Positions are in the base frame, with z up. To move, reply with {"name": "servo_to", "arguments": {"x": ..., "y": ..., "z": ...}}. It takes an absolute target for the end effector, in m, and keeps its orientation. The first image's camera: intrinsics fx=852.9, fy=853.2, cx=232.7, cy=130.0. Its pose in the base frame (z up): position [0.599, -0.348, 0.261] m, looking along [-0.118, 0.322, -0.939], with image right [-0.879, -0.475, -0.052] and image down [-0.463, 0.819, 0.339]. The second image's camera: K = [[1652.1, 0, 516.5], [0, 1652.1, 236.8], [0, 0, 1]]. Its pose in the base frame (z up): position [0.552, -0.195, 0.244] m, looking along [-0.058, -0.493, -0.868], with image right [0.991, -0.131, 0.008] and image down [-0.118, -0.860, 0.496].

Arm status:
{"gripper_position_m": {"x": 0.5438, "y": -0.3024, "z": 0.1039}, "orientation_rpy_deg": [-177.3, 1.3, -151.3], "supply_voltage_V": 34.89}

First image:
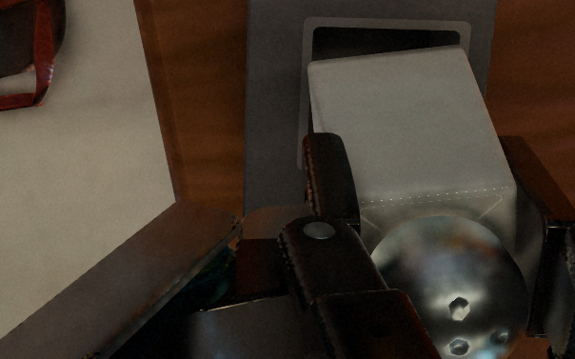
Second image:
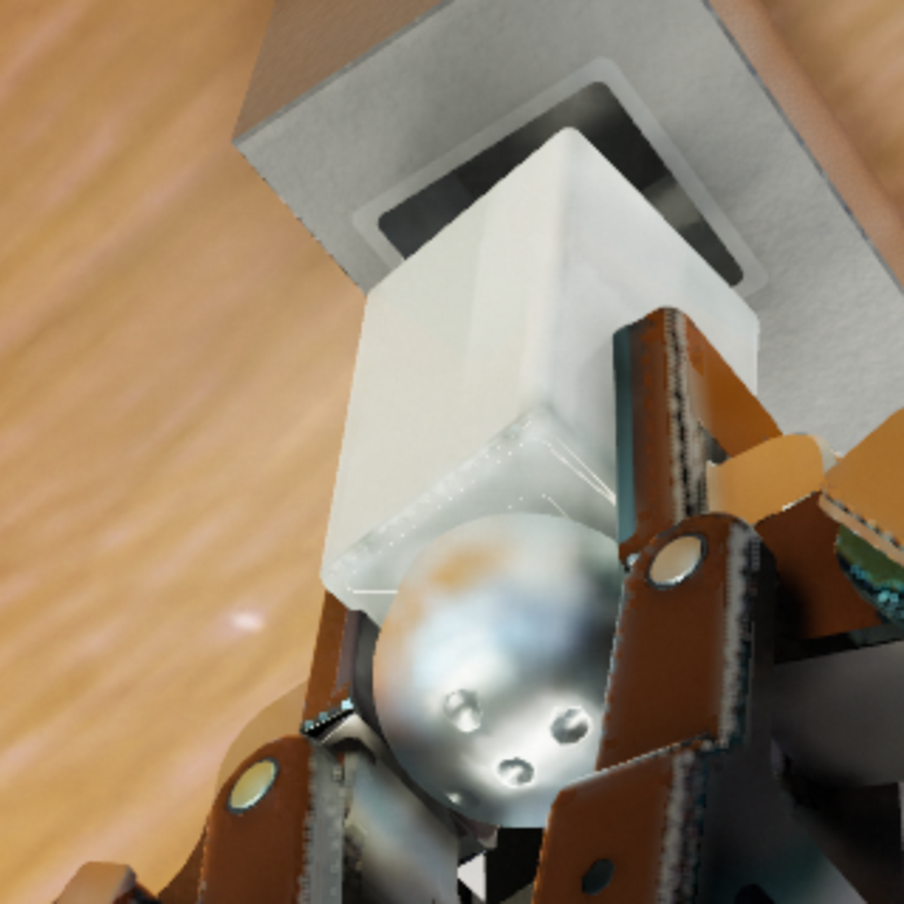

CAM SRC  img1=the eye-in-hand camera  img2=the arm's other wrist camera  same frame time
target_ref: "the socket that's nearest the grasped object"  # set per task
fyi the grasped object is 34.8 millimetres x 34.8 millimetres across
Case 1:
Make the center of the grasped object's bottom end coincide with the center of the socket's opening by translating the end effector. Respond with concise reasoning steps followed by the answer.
Now at {"x": 0.5438, "y": -0.3024, "z": 0.1039}
Move by {"x": 0.0004, "y": -0.0006, "z": -0.0147}
x: 0.5438 + 0.0004 = 0.5442
y: -0.3024 - 0.0006 = -0.3030
z: 0.1039 - 0.0147 = 0.0892
Answer: {"name": "servo_to", "arguments": {"x": 0.5442, "y": -0.3030, "z": 0.0892}}
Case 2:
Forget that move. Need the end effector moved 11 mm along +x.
{"name": "servo_to", "arguments": {"x": 0.5548, "y": -0.3024, "z": 0.1039}}
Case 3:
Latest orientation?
[-177.3, 1.3, -151.3]
